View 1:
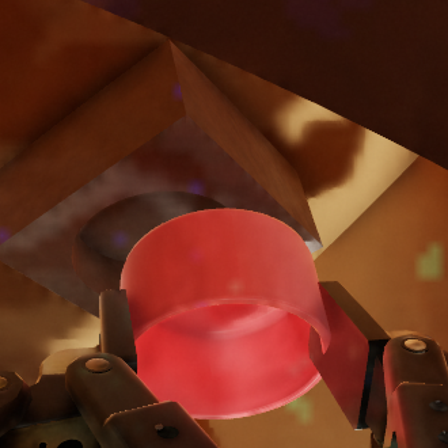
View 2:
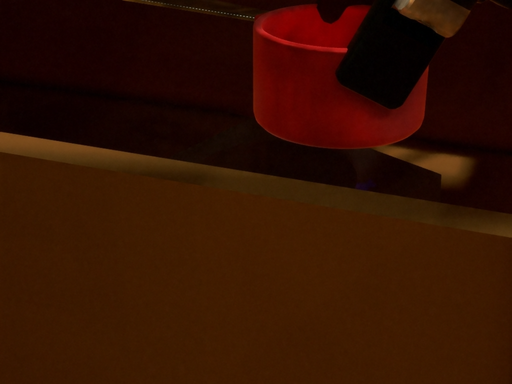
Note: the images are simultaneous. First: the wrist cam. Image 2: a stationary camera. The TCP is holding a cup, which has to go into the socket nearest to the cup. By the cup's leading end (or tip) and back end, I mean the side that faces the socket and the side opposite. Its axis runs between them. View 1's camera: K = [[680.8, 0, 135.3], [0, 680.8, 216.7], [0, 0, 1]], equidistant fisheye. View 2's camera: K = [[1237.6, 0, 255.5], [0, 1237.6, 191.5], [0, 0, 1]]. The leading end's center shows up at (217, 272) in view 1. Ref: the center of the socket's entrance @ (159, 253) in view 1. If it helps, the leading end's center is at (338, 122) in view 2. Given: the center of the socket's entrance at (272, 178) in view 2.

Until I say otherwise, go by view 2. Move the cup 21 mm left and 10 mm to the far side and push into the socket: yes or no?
No. Swing the cup's back end 3° left and 6° to the near side, pivoting on its leading end. Then make that move, and guide it straight in.
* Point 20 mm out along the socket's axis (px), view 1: (166, 304)
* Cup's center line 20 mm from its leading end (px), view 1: (222, 331)
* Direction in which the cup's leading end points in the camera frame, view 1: [0.01, -0.69, 0.72]
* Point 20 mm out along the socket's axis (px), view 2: (270, 122)
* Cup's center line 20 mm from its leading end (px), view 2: (340, 60)
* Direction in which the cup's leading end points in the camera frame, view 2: [-0.01, 0.92, 0.39]
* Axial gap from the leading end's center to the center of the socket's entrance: 25 mm
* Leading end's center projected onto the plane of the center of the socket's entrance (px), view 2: (338, 191)
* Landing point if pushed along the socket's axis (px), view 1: (203, 208)
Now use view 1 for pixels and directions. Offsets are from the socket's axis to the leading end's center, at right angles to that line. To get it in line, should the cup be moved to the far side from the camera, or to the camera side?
To the far side from the camera, 17 mm.
